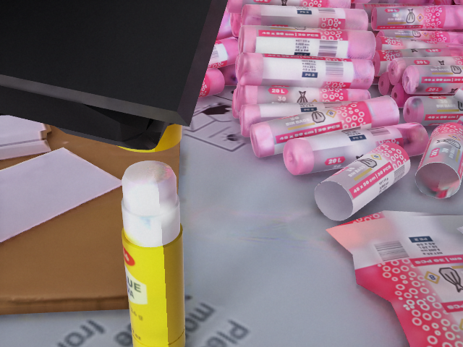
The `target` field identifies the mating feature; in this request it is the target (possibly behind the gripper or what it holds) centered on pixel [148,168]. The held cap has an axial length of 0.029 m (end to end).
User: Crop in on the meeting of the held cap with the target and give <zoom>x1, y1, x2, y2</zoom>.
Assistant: <zoom>100, 90, 230, 220</zoom>
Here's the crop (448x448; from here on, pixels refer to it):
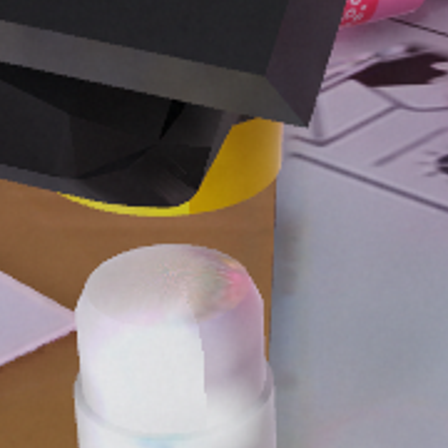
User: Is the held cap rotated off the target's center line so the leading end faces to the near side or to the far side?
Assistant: Far side
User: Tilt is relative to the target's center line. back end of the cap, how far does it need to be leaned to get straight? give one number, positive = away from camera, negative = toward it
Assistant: +1.6°
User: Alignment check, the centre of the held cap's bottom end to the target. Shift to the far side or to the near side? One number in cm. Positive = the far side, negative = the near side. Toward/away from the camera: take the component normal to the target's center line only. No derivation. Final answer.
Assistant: 0.0
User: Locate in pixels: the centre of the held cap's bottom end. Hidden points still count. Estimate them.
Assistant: (158, 156)
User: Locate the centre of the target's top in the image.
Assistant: (167, 271)
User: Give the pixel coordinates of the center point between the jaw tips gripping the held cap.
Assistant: (184, 29)
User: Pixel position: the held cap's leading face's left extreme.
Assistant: (32, 156)
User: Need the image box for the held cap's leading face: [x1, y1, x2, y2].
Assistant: [33, 103, 281, 215]
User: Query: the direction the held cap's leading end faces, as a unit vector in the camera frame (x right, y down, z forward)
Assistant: [-0.08, 0.85, 0.52]
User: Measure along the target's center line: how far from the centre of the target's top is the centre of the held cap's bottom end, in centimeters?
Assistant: 1.4 cm
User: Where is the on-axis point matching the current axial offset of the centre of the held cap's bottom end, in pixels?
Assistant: (160, 155)
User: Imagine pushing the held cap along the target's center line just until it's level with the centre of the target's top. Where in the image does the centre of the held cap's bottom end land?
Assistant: (165, 272)
